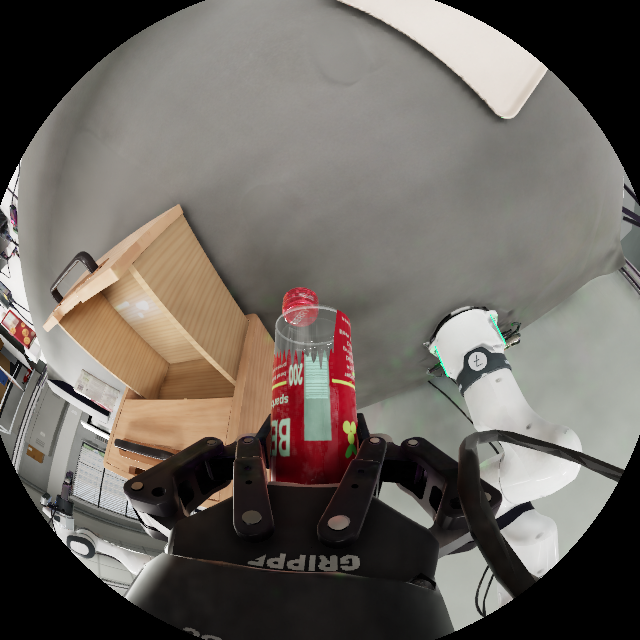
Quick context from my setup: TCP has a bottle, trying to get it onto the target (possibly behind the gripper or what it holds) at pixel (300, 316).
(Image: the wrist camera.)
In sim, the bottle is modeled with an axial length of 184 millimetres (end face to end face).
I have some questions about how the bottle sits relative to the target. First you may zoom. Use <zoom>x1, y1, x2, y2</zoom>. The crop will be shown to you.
<zoom>230, 260, 410, 440</zoom>
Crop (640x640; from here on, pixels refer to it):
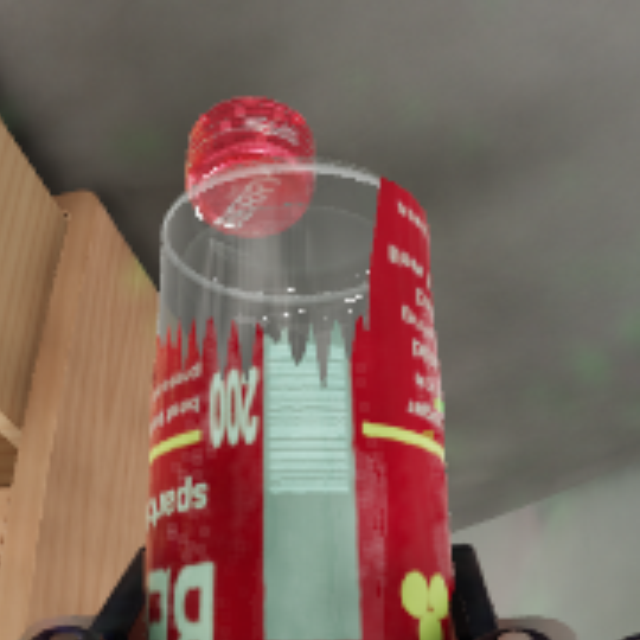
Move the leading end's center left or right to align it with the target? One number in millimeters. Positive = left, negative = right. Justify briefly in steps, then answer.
Leading end at [294, 223], target at [249, 200]
Gap along the axis ≈ 6.5 mm
Pushed straight on, it lands at [294, 201]
Its miss has a component of 44.5 px right
Scale that way ≈ 4.73 px/mm
Offset = 44.5 / 4.73 = 9.4 mm
Answer: 9.4
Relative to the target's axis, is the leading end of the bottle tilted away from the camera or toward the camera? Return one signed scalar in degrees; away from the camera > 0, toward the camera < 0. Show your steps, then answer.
Leading end at [294, 223]
50 mm back along its center line: [296, 460]
If it were straight, that would be at [296, 440]
The difference has a component of 24.8 px away from the camera
At about 2.63 px/mm, that's 24.8 / 2.63 = 9.4 mm
Its back end leans asin(9.4 / 50) = 11° that way, so its leading end points toward the camera
Answer: -11
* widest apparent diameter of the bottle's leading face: 243 px
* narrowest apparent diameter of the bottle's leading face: 130 px
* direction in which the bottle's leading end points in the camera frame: [-0.02, -0.84, 0.54]
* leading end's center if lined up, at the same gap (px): [248, 223]
